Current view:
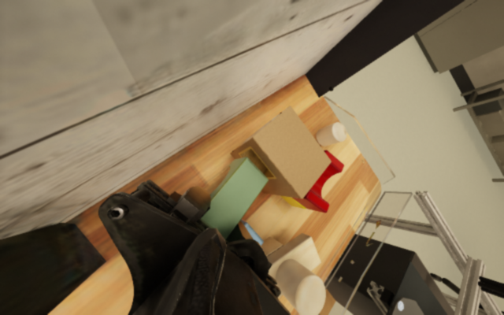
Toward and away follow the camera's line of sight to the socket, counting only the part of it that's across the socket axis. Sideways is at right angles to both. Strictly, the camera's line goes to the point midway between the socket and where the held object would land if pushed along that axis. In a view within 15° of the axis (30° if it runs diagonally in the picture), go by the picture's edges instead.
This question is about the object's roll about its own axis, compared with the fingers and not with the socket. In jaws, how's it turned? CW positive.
+5.9°
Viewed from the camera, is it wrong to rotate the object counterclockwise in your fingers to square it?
No
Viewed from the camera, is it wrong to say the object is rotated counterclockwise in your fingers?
Yes
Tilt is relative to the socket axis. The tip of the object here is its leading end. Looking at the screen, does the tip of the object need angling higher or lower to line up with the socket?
Lower
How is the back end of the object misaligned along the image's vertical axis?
Tilted down
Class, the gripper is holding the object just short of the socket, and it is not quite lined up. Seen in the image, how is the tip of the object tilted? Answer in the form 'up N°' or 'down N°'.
up 7.3°
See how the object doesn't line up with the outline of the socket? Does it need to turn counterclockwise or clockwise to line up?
counterclockwise
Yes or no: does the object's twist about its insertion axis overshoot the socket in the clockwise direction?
Yes
